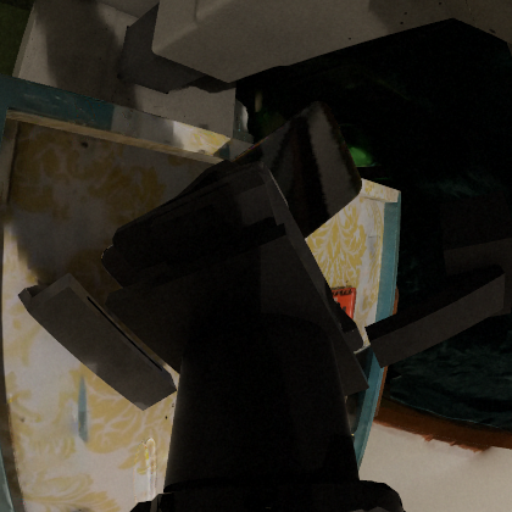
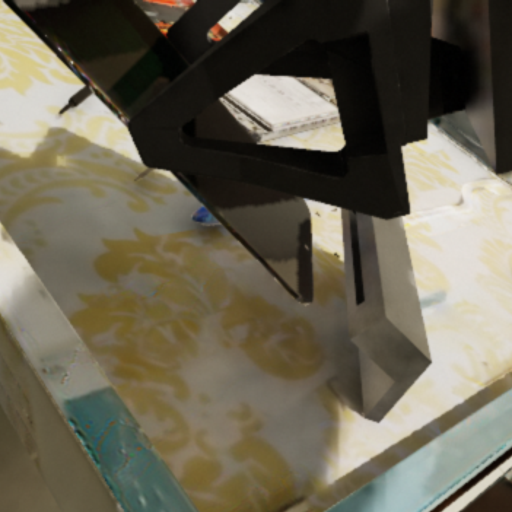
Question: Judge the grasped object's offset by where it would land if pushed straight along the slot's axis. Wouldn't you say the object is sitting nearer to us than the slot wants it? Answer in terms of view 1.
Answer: No

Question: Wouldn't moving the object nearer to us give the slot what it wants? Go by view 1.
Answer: Yes

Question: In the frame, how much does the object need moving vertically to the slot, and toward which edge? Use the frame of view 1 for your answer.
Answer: 17 mm, toward the bottom edge

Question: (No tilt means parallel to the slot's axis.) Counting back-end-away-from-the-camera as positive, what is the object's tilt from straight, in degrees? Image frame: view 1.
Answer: -4 degrees
